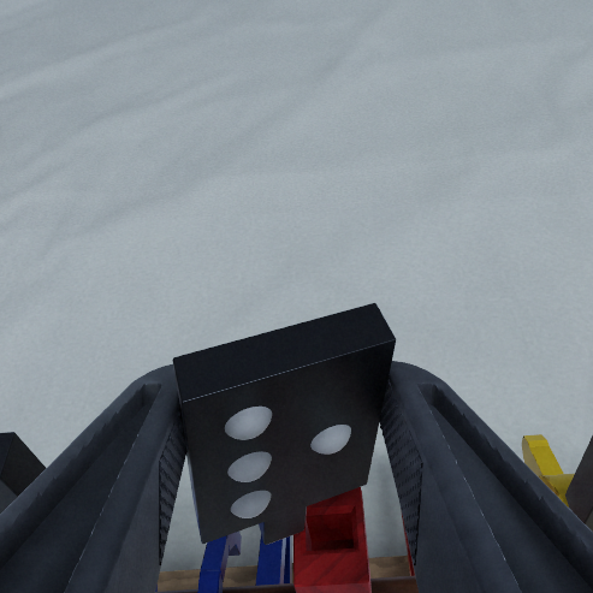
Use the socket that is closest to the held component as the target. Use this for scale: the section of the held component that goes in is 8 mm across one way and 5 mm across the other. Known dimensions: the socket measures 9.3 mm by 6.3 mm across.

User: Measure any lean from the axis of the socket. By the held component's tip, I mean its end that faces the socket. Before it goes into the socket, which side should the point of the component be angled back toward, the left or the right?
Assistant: It should be angled back toward the right.
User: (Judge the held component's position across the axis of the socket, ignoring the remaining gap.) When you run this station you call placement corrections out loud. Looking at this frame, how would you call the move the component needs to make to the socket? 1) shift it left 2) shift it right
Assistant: 2
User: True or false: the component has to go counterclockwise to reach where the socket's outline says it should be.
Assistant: False.
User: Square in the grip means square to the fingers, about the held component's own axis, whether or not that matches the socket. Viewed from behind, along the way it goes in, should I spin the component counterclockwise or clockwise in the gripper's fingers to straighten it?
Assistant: clockwise
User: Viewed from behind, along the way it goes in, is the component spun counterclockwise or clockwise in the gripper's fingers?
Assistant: counterclockwise
